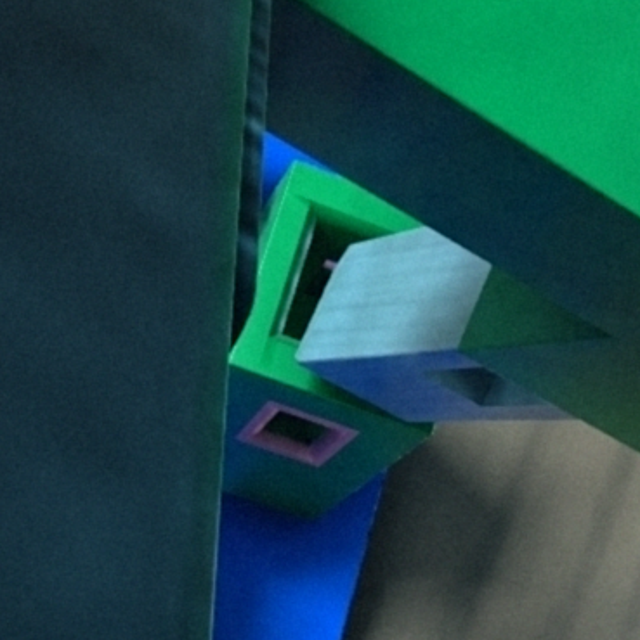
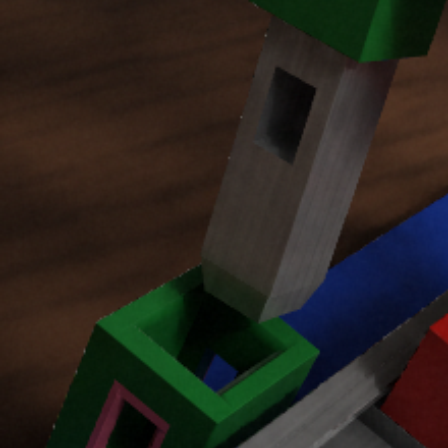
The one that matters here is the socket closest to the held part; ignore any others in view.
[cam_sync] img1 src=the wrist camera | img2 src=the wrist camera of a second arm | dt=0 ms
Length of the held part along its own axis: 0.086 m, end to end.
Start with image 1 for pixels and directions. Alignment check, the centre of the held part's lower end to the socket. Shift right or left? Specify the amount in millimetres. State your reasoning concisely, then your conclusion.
Lower end at (356, 336), socket at (362, 294)
Gap along the axis ≈ 4.7 mm
Pushed straight in, it lands at (343, 348)
Its miss has a component of 17.2 px left
Scale that way ≈ 8.73 px/mm
Offset = 17.2 / 8.73 = 2.0 mm
Answer: 2.0 mm right
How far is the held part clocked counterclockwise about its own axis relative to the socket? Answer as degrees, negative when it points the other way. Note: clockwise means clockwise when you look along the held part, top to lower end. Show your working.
Across its lower end, its midline runs from (334, 384) to (376, 288)
Matched to the socket, that would run from (338, 386) to (373, 286)
So it's rolled about 5° clockwise
Answer: -5
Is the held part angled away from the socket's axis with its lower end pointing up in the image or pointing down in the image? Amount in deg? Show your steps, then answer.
Lower end at (356, 336)
50 mm back along its center line: (620, 303)
If it were straight, that would be at (535, 150)
The difference has a component of 130.6 px down in the image
At about 11.6 px/mm, that's 130.6 / 11.6 = 11.3 mm
Its top leans asin(11.3 / 50) = 13° that way, so its lower end points up in the image
Answer: 13 deg up
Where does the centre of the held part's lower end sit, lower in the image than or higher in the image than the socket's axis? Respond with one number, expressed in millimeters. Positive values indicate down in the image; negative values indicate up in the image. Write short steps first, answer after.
Lower end at (356, 336), socket at (362, 294)
Gap along the axis ≈ 4.7 mm
Pushed straight in, it lands at (343, 348)
Its miss has a component of 56.3 px down in the image
Scale that way ≈ 8.5 px/mm
Offset = 56.3 / 8.5 = 6.6 mm
Answer: 6.6
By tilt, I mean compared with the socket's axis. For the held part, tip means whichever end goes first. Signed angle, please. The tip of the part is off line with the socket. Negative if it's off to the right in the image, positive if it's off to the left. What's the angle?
9°
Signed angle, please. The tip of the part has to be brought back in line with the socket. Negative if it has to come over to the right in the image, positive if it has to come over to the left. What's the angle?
-9°
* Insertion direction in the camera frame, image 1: [-0.36, 0.34, 0.87]
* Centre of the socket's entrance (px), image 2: (213, 336)
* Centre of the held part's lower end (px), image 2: (252, 300)
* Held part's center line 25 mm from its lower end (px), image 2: (298, 158)
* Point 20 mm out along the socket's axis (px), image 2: (256, 246)
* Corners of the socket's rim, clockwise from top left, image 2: (137, 324), (207, 283), (285, 347), (219, 393)
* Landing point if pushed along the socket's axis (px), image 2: (242, 320)
